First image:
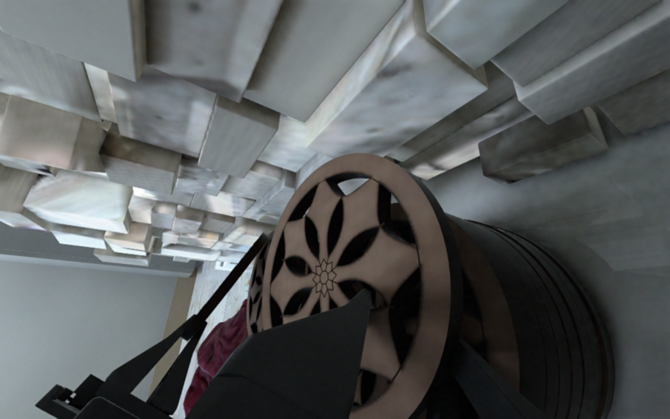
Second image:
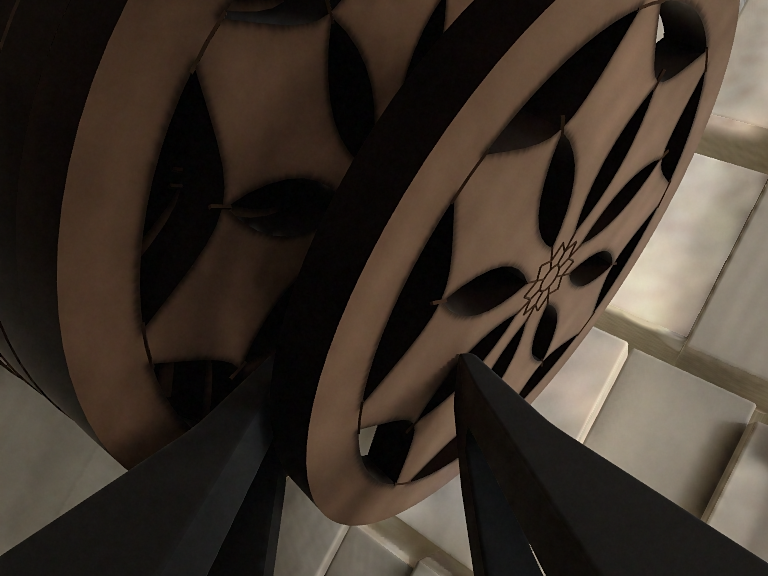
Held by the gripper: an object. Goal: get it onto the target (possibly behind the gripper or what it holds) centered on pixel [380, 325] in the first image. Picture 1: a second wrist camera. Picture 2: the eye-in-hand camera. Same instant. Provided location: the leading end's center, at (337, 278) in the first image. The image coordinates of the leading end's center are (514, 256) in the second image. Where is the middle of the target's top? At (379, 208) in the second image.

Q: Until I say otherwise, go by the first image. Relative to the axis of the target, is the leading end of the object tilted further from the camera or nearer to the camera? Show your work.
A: If it were straight, the object would be seen about 58° from end-on
It's seen about 48° from end-on
Its tail end leans 58 - 48 = 10° nearer to the camera, so its leading end points further from the camera
Final answer: further
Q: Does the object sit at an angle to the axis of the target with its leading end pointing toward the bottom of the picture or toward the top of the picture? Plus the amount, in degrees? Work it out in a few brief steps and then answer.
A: Leading end at (337, 278)
10 mm back along its center line: (323, 277)
If it were straight, that would be at (321, 276)
The difference has a component of 0.8 px toward the bottom of the picture
At about 1.96 px/mm, that's 0.8 / 1.96 = 0.4 mm
Its tail end leans asin(0.4 / 10) = 2° that way, so its leading end points toward the top of the picture
Final answer: up, 2°
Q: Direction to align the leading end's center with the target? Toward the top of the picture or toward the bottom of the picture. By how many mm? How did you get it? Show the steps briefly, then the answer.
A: Leading end at (337, 278), target at (380, 325)
Gap along the axis ≈ 23.8 mm
Pushed straight on, it lands at (371, 282)
Its miss has a component of 41.4 px toward the top of the picture
Scale that way ≈ 1.88 px/mm
Offset = 41.4 / 1.88 = 22.0 mm
Final answer: down, 22.0 mm
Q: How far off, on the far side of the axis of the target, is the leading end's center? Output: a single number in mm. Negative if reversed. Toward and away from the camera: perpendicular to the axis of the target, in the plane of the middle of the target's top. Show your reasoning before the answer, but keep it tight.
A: The first image: leading end at (337, 278), target at (380, 325)
The second image: leading end at (514, 256), target at (379, 208)
Let g be the gap along the axis, d the offset away from the first image's camera, and s the offset downward in the first image
s ≈ -22.0 mm
In the first image it looks 21.9 mm out along the axis: 0.75 g + 0.66 d + 0.06 s = 21.9
In the second image it looks -2.3 mm across the axis (down is positive): -0.97 d - 0.26 s = -2.3
Solving: g = 23.7 mm, d = 8.3 mm
Final answer: 8.3
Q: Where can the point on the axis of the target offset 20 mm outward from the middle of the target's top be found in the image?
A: (349, 324)
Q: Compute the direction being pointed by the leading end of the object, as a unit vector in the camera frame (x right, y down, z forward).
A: [0.75, 0.23, 0.62]
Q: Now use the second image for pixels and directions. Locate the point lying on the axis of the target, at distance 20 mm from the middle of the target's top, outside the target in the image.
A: (461, 244)
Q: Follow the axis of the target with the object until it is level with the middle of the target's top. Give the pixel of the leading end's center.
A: (427, 219)
